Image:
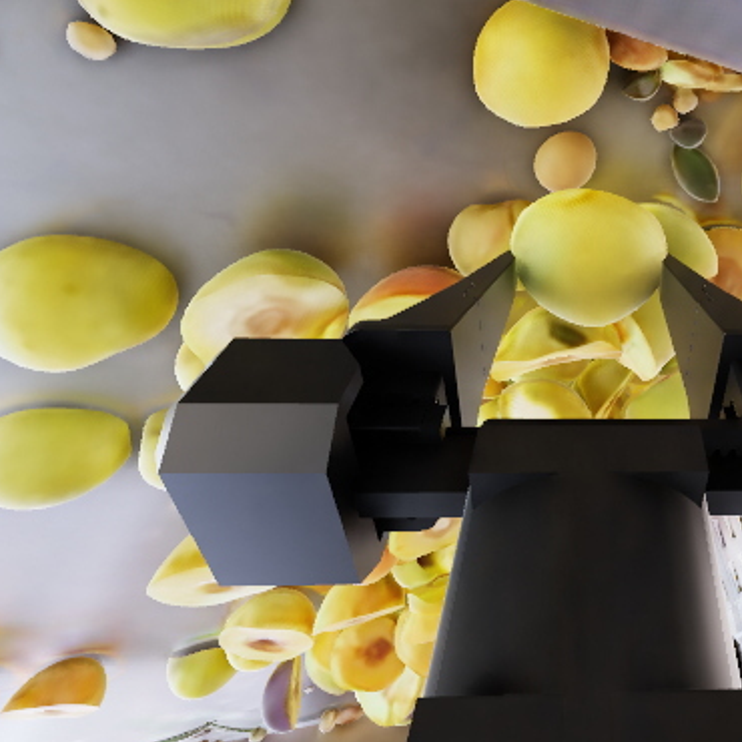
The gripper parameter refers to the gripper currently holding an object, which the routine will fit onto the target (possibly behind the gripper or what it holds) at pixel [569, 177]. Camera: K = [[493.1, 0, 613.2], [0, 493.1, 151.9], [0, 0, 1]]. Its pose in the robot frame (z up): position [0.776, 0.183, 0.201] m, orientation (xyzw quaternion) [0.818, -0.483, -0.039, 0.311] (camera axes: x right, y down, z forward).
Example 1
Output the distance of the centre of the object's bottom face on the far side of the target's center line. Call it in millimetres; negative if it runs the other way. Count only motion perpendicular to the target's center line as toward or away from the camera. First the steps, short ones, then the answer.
Leading end at (588, 248), target at (569, 177)
Gap along the axis ≈ 41.7 mm
Pushed straight on, it lands at (571, 188)
Its miss has a component of 11.2 px further from the camera
Scale that way ≈ 1.63 px/mm
Offset = 11.2 / 1.63 = 6.9 mm
Final answer: 6.9
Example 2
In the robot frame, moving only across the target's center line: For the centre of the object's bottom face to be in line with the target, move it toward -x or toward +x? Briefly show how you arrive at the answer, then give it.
Move to the right ≈ 0.7 mm, along [0.68, -0.74, 0.00]
Move further from the camera ≈ -6.8 mm, along [-0.74, -0.68, 0.00]
x: 0.7 × 0.68 + -6.8 × -0.74 = 5.5 mm
Final answer: +x
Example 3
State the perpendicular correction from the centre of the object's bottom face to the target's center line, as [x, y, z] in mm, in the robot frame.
[5.5, 4.1, 0.0]
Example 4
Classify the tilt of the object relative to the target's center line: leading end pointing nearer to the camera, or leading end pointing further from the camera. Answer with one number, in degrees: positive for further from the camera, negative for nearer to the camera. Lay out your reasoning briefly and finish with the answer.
Leading end at (588, 248)
30 mm back along its center line: (587, 299)
If it were straight, that would be at (604, 305)
The difference has a component of 9.1 px nearer to the camera
At about 1.75 px/mm, that's 9.1 / 1.75 = 5.2 mm
Its rear end leans asin(5.2 / 30) = 10° that way, so its leading end points further from the camera
Final answer: 10
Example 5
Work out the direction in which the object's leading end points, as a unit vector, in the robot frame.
[-0.01, -0.24, -0.97]
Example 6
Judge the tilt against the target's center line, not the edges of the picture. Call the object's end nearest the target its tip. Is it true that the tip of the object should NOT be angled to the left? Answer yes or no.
no
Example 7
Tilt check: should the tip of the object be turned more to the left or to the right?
left
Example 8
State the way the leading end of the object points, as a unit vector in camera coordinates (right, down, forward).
[-0.04, -0.44, 0.90]
